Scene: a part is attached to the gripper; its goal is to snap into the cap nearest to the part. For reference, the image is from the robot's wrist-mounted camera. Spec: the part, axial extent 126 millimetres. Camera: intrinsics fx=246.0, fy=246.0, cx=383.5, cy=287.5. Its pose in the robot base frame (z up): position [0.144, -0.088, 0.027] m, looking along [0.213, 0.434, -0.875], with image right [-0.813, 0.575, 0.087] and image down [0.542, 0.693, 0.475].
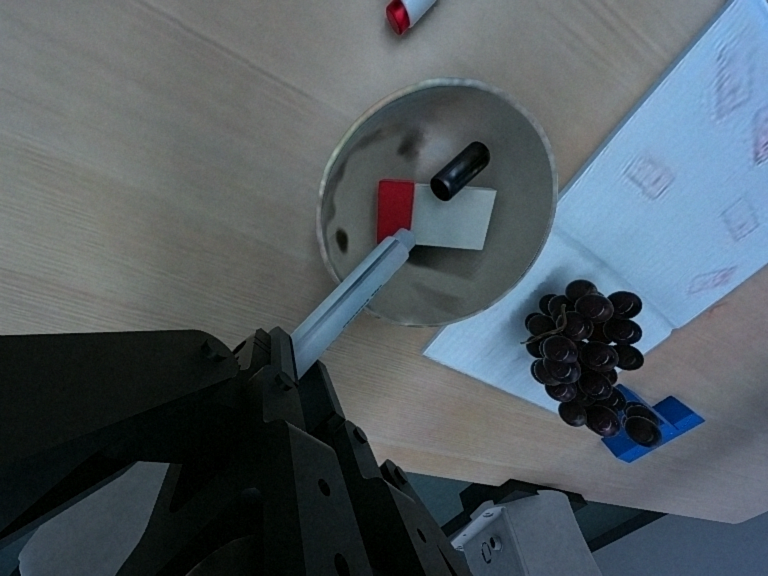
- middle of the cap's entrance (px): (439, 190)
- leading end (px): (413, 230)
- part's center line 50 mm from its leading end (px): (347, 300)
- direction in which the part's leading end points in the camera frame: [0.63, -0.71, 0.32]
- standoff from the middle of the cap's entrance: 25.0 mm
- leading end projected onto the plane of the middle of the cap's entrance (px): (446, 200)
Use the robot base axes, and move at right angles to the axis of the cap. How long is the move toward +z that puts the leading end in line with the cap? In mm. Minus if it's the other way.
-1.0
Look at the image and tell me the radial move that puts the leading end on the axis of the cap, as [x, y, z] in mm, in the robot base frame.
[0.4, -6.2, -1.0]
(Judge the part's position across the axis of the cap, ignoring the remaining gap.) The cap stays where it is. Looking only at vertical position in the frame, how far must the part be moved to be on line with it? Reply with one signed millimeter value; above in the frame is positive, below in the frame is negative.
+6.2 mm
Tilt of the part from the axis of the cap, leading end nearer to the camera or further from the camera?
further
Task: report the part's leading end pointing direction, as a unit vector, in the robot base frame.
[-0.83, 0.01, -0.56]
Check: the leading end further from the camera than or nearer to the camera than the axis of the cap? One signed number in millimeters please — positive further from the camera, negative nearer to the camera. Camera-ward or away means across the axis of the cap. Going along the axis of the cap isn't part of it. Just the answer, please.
1.0
